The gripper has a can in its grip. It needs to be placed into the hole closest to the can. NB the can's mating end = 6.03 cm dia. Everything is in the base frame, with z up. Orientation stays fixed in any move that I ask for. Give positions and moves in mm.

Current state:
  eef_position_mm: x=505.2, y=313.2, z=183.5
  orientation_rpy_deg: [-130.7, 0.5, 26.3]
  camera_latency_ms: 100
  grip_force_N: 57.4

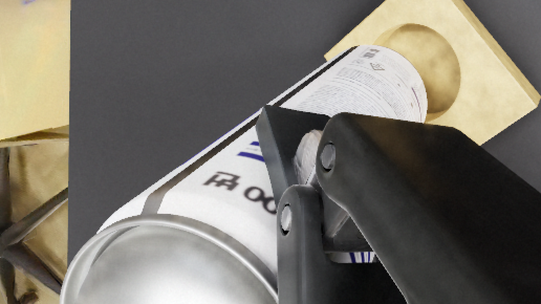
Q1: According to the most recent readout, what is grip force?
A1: 57.4 N

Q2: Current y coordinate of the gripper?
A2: 313.2 mm

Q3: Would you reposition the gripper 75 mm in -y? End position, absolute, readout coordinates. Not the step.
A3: x=505.2, y=238.2, z=183.5
